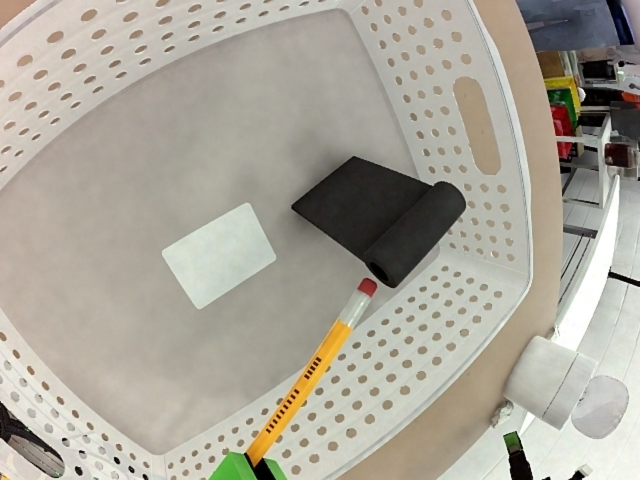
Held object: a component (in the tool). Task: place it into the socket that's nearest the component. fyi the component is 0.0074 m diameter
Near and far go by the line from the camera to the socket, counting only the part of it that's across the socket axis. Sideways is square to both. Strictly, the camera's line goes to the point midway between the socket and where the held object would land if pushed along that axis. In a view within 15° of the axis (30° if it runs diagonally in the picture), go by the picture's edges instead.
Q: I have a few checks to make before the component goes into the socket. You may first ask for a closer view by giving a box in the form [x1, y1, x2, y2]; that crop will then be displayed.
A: [300, 240, 400, 340]
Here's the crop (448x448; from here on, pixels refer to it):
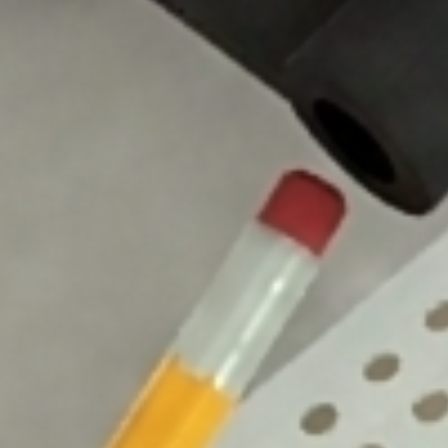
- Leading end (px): (321, 183)
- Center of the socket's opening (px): (353, 142)
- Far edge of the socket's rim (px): (342, 153)
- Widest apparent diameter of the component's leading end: 74 px
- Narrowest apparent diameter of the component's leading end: 14 px
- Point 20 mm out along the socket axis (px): (183, 306)
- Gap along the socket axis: 3.3 mm
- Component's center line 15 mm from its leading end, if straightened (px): (197, 302)
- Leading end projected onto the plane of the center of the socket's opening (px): (347, 157)
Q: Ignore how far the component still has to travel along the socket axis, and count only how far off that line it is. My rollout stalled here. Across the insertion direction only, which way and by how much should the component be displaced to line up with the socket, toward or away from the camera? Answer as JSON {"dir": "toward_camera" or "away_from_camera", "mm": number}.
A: {"dir": "toward_camera", "mm": 4.9}
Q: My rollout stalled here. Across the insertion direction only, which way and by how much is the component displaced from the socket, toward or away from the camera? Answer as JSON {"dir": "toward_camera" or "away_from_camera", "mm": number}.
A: {"dir": "away_from_camera", "mm": 4.9}
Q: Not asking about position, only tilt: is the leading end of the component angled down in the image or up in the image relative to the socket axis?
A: Up
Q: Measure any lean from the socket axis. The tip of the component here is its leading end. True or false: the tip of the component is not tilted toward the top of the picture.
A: False
